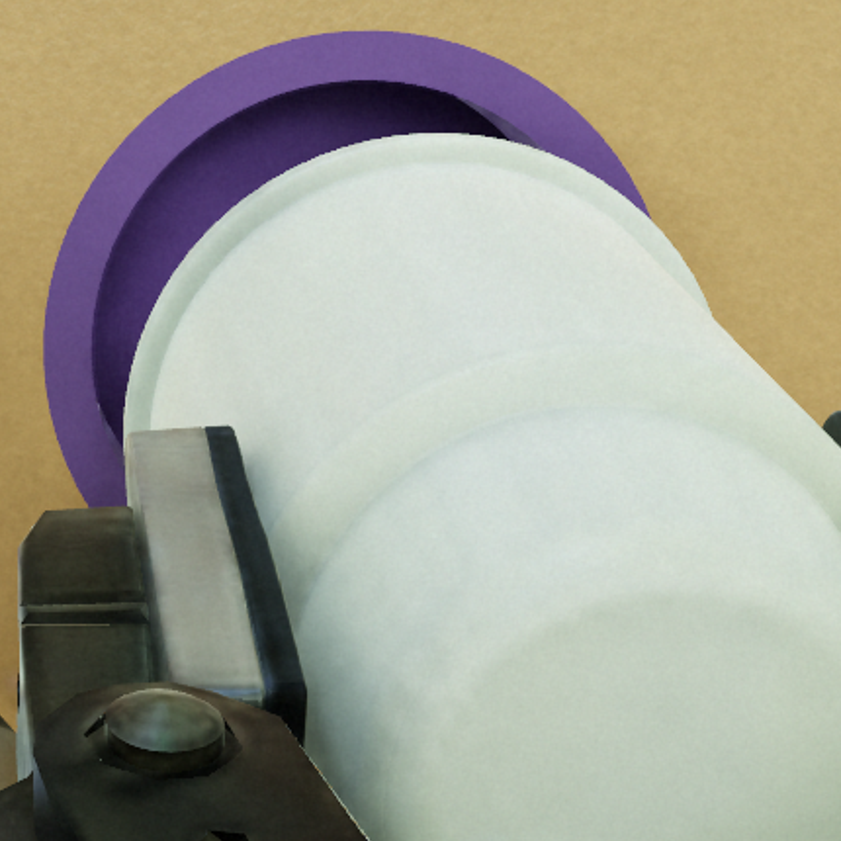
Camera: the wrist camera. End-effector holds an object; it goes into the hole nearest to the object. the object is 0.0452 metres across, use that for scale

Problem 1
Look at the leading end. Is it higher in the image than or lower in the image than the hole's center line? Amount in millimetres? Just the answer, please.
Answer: lower, 1 mm
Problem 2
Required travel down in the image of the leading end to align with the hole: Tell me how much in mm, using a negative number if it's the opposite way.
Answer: -1
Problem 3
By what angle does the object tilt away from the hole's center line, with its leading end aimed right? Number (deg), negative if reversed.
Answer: 0
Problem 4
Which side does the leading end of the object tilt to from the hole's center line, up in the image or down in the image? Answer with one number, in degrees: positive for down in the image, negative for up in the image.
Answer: -5
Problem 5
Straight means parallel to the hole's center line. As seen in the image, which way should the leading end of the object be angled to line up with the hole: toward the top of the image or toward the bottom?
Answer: bottom
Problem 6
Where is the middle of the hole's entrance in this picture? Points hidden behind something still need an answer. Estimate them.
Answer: [356, 346]
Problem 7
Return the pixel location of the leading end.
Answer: [419, 423]
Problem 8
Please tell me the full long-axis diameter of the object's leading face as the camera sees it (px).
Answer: 602 px
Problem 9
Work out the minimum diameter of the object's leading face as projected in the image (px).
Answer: 559 px
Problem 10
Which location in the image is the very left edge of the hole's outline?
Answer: [91, 345]
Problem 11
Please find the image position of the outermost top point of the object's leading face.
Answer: [436, 129]
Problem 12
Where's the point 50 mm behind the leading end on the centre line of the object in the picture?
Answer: [567, 666]
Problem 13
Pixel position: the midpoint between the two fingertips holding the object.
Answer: [515, 555]
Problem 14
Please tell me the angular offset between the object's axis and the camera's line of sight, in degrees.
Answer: 19°
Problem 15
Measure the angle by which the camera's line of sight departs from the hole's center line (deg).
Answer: 13°
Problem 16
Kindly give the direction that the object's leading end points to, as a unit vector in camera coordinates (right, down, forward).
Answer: [0.02, -0.28, 0.96]
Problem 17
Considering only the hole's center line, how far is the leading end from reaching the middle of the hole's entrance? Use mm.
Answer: Hard to tell from nearly end-on: roughly 14 to 39 mm. A look from the side would settle it.
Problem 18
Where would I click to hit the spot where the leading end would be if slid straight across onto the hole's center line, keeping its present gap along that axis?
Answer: [417, 416]
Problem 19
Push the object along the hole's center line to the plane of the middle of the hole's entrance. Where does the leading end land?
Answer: [358, 353]
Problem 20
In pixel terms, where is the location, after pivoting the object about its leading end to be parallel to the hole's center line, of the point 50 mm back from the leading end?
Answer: [568, 595]
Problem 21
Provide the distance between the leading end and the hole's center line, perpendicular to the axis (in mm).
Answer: 1 mm
